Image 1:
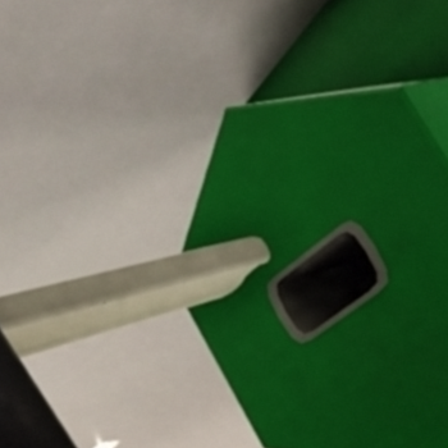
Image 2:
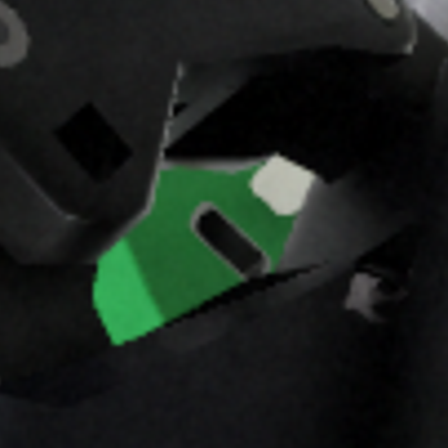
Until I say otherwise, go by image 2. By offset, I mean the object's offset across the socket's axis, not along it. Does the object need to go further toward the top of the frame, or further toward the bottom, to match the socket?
Further toward the bottom
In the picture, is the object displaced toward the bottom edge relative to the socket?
No
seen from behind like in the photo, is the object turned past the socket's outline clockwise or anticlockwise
anticlockwise
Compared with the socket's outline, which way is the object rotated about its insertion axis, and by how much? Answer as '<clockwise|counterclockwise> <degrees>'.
counterclockwise 2
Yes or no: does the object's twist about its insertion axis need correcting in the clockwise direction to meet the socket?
Yes
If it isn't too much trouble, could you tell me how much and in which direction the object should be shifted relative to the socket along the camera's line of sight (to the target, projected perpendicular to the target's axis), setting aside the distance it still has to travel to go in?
5 mm toward the camera
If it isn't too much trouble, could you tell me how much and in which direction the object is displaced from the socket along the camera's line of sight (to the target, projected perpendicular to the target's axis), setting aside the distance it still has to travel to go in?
5 mm away from the camera
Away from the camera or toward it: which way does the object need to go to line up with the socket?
toward
